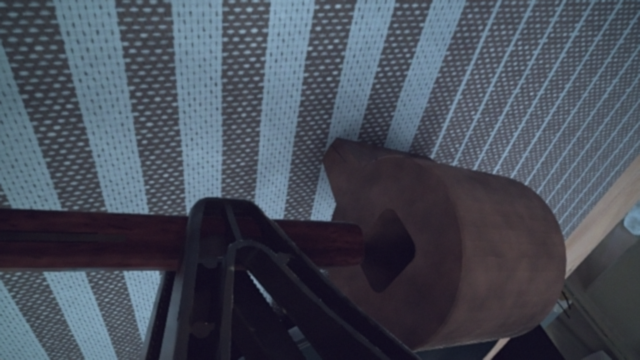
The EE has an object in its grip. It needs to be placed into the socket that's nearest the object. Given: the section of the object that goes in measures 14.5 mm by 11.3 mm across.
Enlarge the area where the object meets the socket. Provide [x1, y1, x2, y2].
[310, 170, 460, 320]
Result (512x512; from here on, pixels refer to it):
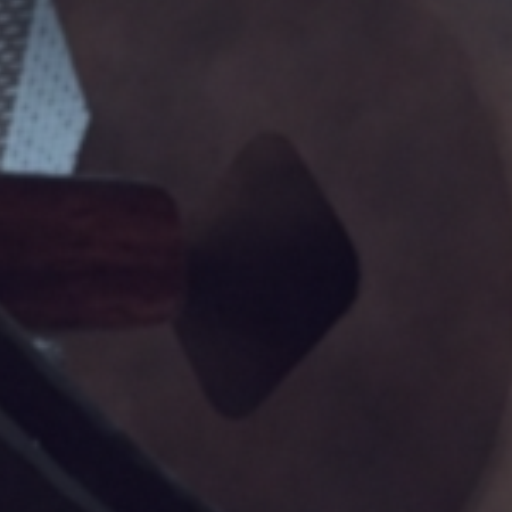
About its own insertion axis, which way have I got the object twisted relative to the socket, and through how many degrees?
Clockwise, through 32 degrees.
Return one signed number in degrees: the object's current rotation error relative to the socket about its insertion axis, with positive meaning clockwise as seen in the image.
32
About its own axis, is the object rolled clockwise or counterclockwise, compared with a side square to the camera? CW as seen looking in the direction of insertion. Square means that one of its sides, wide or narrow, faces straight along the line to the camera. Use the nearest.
counterclockwise
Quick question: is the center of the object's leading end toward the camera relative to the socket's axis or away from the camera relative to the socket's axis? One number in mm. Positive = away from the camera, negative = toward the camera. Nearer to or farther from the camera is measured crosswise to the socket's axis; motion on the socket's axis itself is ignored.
3.2
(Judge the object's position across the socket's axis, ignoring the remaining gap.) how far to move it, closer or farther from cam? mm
closer, 3.2 mm
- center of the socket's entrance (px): (250, 275)
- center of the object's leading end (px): (133, 260)
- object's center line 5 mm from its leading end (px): (81, 259)
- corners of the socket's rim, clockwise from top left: (273, 110), (376, 280), (227, 440), (143, 271)
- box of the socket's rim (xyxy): [143, 110, 376, 440]
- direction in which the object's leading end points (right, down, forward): [0.81, 0.10, 0.58]
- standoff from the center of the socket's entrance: 9.3 mm
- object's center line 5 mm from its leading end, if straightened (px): (81, 258)
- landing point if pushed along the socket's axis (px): (222, 264)
